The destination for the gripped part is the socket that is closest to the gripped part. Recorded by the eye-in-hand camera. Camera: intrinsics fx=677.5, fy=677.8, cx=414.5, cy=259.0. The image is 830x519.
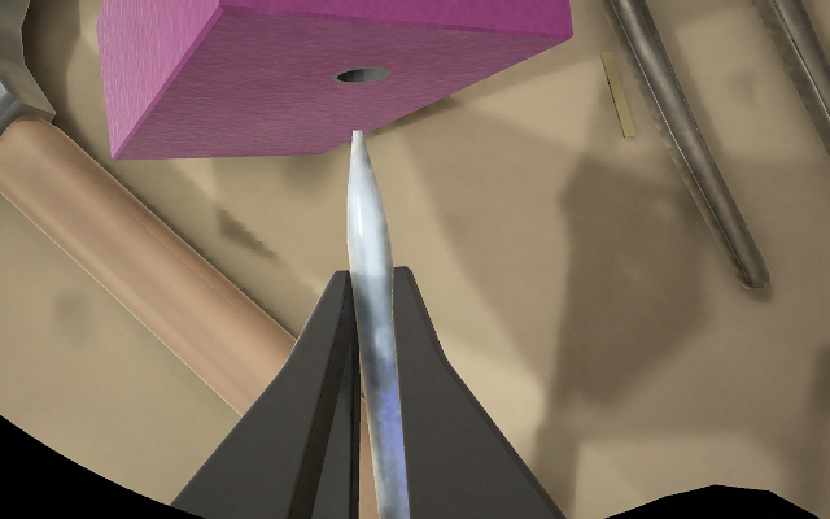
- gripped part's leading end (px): (357, 130)
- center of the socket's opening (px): (361, 75)
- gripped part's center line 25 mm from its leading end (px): (370, 253)
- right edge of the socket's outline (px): (386, 73)
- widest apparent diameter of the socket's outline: 49 px
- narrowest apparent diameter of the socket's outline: 13 px
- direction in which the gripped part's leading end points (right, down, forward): [-0.08, -0.96, -0.28]
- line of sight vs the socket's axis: 75°
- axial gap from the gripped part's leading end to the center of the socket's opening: 10 mm
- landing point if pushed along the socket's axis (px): (351, 79)
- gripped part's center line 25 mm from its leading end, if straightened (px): (371, 258)
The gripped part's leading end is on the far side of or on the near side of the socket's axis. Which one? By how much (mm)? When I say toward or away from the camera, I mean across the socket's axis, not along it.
2 mm to the far side
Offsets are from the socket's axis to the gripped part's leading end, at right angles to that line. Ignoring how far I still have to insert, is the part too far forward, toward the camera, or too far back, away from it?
It's too far back.
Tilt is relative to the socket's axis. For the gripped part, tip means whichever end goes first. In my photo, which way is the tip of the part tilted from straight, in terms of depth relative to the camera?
Toward the camera
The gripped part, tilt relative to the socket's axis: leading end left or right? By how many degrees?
1° right
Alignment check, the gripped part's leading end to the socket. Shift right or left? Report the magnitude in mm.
2 mm right
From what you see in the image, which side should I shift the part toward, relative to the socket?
The right
